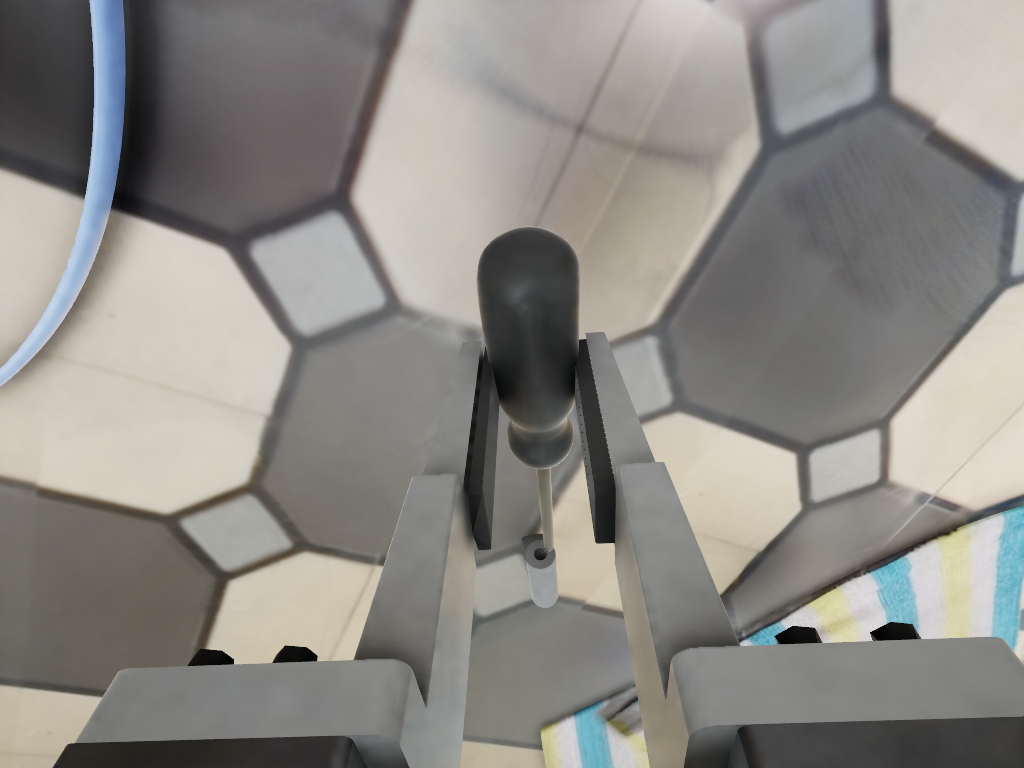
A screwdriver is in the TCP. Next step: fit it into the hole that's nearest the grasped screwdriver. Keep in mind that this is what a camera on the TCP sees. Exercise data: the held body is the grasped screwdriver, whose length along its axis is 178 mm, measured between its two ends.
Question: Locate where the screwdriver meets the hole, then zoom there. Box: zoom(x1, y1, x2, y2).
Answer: zoom(500, 490, 600, 590)
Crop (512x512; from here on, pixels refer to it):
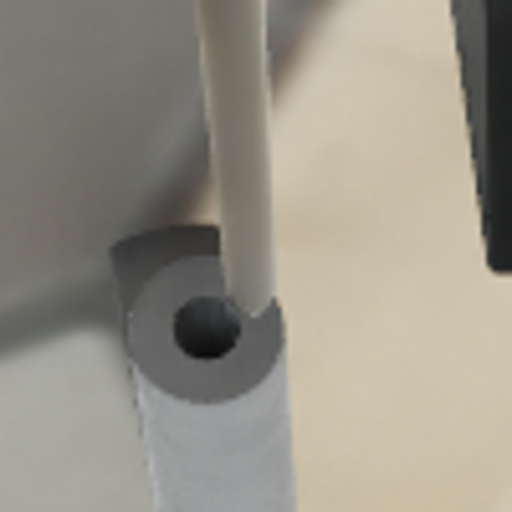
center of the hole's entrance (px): (206, 328)
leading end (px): (253, 309)
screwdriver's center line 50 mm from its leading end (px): (238, 115)
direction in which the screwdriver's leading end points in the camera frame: [0.08, 0.53, 0.85]
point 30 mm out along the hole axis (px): (187, 165)
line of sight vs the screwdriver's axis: 15°
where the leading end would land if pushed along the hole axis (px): (255, 327)
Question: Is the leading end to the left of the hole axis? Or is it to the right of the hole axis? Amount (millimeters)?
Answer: right, 4 mm
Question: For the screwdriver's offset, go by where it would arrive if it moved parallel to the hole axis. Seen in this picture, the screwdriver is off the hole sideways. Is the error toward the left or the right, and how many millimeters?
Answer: Toward the right, 4 mm
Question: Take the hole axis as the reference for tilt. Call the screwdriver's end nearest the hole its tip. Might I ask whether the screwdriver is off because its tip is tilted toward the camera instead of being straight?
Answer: No
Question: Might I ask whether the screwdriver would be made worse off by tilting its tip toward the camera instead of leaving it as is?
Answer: No
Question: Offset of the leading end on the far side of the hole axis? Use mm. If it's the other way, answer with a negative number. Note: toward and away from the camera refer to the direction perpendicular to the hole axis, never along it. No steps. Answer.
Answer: 0
